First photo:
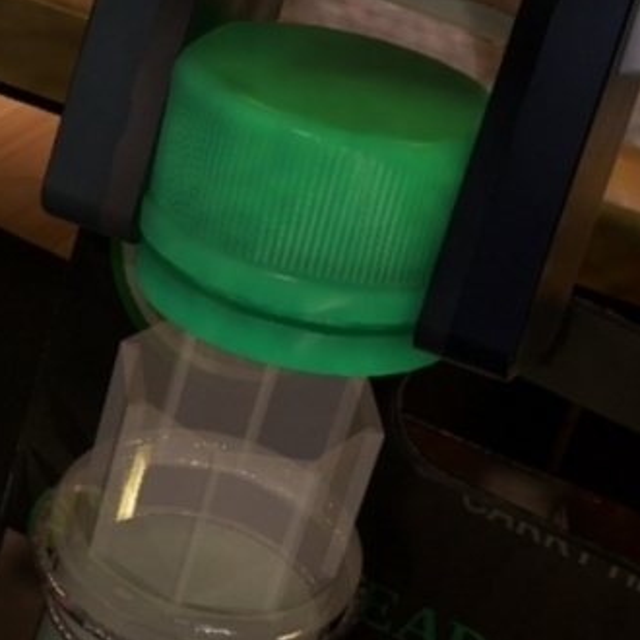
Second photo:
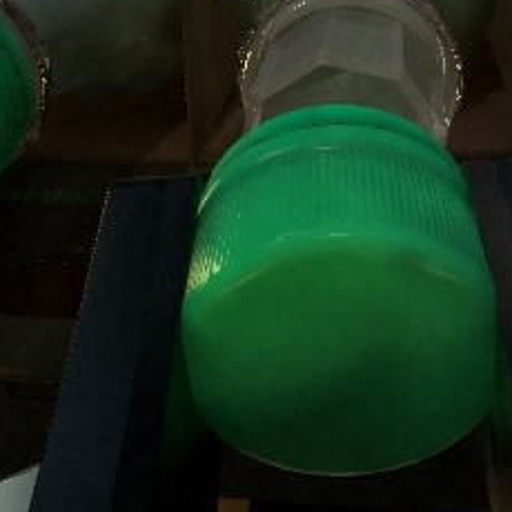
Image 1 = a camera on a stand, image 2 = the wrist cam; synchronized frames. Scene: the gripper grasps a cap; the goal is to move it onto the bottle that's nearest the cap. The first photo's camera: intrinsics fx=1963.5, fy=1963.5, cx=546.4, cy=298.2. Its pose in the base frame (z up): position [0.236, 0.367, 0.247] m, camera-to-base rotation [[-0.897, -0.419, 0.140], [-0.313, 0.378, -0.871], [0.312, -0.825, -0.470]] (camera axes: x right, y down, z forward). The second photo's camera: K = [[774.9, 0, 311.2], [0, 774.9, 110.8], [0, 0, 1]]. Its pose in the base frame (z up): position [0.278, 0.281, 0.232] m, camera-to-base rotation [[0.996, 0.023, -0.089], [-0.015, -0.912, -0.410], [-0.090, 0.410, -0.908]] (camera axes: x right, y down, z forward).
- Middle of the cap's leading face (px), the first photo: x=299, y=298
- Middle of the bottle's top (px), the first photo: x=253, y=388
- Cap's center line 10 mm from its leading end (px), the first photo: x=326, y=178
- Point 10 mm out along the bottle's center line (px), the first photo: x=286, y=279
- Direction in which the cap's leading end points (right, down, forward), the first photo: [-0.25, 0.89, 0.38]
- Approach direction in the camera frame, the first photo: [-0.31, 0.83, 0.47]
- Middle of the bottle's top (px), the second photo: x=340, y=149
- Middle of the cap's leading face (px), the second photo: x=335, y=220
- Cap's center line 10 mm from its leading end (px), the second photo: x=339, y=295
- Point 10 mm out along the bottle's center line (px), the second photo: x=334, y=201
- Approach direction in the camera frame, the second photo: [0.09, -0.41, 0.91]
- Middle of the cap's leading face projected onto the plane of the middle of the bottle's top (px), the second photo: x=339, y=186
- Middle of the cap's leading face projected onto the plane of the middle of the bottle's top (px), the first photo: x=278, y=366

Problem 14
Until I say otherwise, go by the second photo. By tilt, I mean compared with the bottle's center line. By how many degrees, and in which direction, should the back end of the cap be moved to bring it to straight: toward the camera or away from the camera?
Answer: 4.2°, toward the camera

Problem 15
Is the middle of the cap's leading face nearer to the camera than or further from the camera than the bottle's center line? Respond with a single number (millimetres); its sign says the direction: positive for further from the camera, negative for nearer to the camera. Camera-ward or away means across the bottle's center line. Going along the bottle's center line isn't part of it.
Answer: 4.2

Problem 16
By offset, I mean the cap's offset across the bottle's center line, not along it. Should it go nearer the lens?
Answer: Yes

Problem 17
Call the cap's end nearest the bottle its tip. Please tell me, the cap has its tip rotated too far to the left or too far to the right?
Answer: Too far to the left.

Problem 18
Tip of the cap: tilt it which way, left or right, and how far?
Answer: 5.9° to the right
